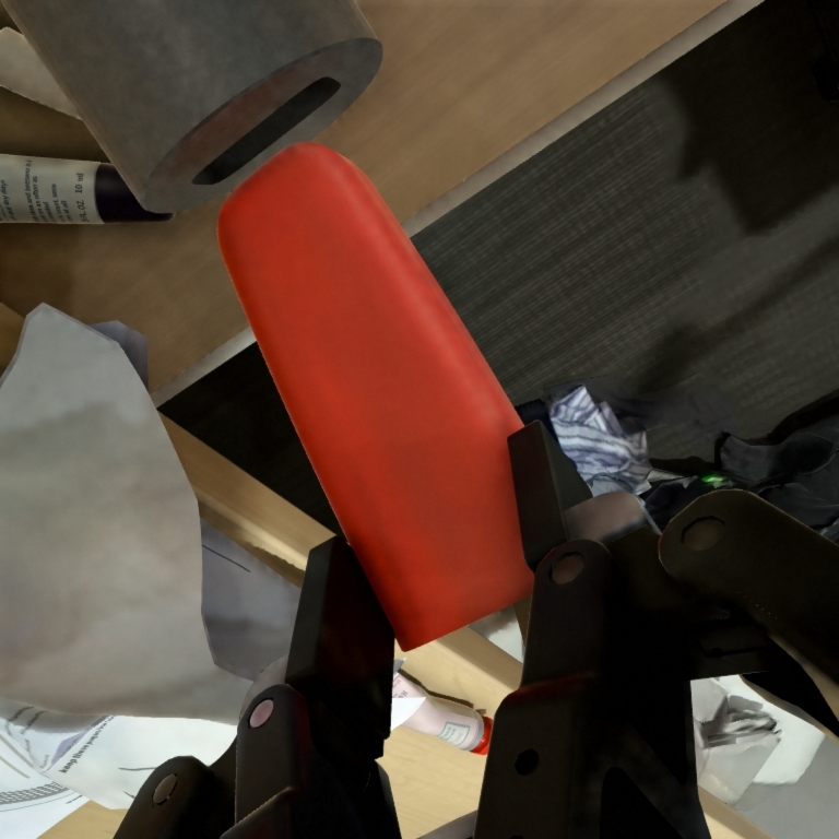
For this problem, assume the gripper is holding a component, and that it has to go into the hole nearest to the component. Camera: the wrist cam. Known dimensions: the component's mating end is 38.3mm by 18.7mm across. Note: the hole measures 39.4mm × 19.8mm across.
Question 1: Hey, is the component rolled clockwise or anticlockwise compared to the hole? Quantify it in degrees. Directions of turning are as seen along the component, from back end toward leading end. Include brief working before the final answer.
Across its leading end, its midline runs from x=236, y=197 to x=304, y=143
Matched to the hole, that would run from x=235, y=197 to x=305, y=144
So it's rolled about 2° anticlockwise
Answer: 2 degrees anticlockwise
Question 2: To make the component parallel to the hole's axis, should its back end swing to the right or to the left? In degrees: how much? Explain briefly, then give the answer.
Leading end at x=269, y=170
50 mm back along its center line: x=372, y=364
If it were straight, that would be at x=393, y=358
The difference has a component of 19.1 px to the left
At about 4.48 px/mm, that's 19.1 / 4.48 = 4.3 mm
Its back end leans asin(4.3 / 50) = 5° that way, so its leading end points to the right
Answer: 5 degrees right
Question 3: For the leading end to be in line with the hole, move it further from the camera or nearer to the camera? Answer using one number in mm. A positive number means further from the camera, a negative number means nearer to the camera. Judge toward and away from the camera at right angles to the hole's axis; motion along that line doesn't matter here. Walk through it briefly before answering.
Leading end at x=269, y=170, hole at x=266, y=134
Gap along the axis ≈ 7.7 mm
Pushed straight in, it lands at x=249, y=140
Its miss has a component of 3.9 px nearer to the camera
Scale that way ≈ 1.2 px/mm
Offset = 3.9 / 1.2 = 3.2 mm
Answer: 3.2
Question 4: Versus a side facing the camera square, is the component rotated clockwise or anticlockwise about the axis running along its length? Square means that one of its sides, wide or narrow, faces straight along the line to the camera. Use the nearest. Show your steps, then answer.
Across its leading end, its midline runs from x=236, y=197 to x=304, y=143
Square to the camera, that would run from x=229, y=192 to x=310, y=149
So it's rolled about 21° anticlockwise
Answer: Anticlockwise
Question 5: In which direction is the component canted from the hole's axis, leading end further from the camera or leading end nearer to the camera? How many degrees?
17 degrees further
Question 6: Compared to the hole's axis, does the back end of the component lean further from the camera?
No
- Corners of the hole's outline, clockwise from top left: x=182, y=184, x=322, y=73, x=347, y=85, x=219, y=185
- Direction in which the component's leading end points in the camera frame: [-0.47, -0.87, 0.14]
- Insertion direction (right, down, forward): [-0.55, -0.82, -0.15]
